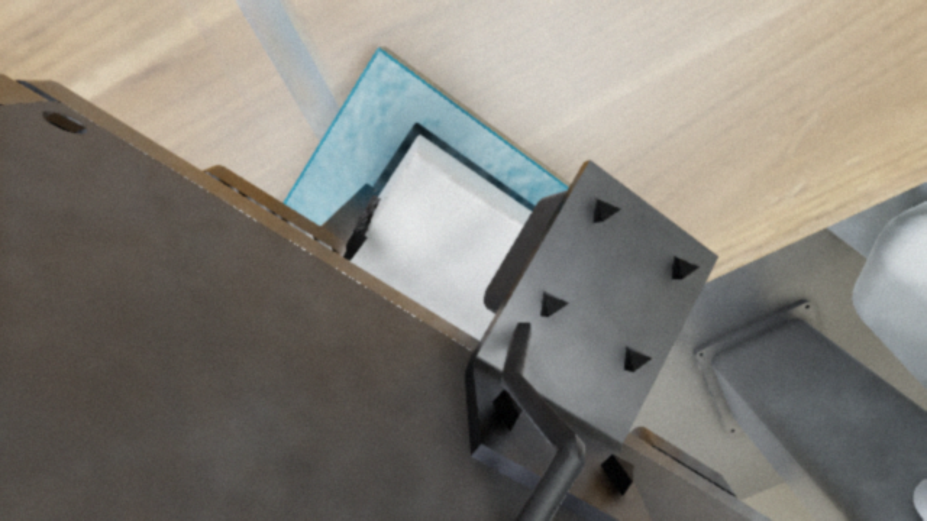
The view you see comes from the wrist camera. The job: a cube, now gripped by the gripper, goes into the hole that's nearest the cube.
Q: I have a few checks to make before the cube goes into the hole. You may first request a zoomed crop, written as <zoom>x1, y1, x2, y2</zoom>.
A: <zoom>130, 0, 600, 470</zoom>
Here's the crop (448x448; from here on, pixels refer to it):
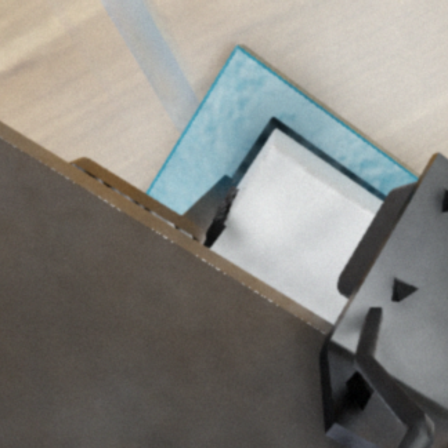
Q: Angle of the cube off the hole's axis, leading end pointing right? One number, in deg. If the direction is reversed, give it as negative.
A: -1
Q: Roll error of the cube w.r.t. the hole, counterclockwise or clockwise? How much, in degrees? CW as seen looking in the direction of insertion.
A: counterclockwise, 1°
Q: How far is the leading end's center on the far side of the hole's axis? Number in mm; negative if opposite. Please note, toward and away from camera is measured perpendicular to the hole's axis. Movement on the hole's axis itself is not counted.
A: 0.2
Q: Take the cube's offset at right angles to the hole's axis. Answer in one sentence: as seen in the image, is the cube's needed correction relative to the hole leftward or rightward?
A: Its needed correction is leftward.
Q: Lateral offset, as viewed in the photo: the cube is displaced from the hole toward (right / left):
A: Right
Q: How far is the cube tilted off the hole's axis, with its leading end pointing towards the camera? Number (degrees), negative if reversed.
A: -4
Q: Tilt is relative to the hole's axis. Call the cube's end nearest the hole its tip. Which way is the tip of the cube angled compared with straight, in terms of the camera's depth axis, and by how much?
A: Away from the camera, 4°
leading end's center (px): (297, 235)
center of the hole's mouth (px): (294, 227)
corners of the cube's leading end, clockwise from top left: (275, 127), (402, 215), (316, 329), (192, 255)
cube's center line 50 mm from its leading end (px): (301, 276)
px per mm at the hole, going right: 2.2
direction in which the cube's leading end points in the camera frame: [-0.07, -0.30, 0.95]
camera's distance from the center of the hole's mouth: 22.4 cm
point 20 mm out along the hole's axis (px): (294, 244)
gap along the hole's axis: 8.8 mm
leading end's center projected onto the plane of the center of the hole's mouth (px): (297, 228)
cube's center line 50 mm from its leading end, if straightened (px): (299, 287)
